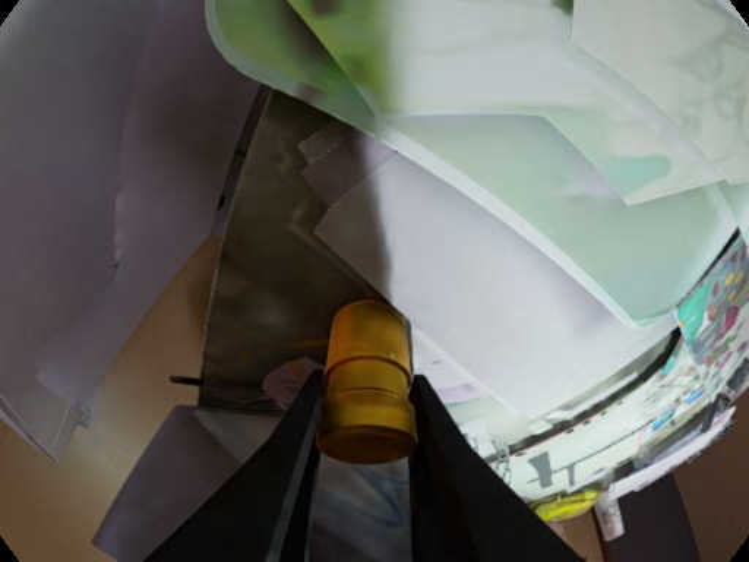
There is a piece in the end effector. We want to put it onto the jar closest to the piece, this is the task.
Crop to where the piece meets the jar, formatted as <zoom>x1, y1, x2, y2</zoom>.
<zoom>280, 340, 440, 500</zoom>
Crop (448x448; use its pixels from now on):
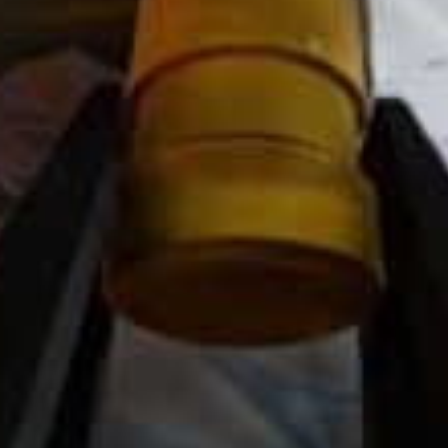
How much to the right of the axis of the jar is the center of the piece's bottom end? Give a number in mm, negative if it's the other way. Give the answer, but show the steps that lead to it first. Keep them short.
Leading end at (244, 211), jar at (244, 197)
Gap along the axis ≈ 0.5 mm
Pushed straight on, it lands at (244, 207)
Its miss has a component of 0.7 px to the left
Scale that way ≈ 9.36 px/mm
Offset = 0.7 / 9.36 = 0.1 mm
Answer: -0.1
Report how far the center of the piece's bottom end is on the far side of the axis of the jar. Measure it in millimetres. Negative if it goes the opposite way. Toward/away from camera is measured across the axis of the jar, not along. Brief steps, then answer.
Leading end at (244, 211), jar at (244, 197)
Gap along the axis ≈ 0.5 mm
Pushed straight on, it lands at (244, 207)
Its miss has a component of 10.1 px further from the camera
Scale that way ≈ 4.61 px/mm
Offset = 10.1 / 4.61 = 2.2 mm
Answer: 2.2
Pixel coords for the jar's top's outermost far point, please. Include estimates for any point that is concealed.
(244, 249)
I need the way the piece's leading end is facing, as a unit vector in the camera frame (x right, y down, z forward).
[0.00, -0.58, 0.82]
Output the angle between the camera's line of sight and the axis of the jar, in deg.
59°
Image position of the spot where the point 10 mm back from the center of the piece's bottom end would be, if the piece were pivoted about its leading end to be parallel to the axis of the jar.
(242, 293)
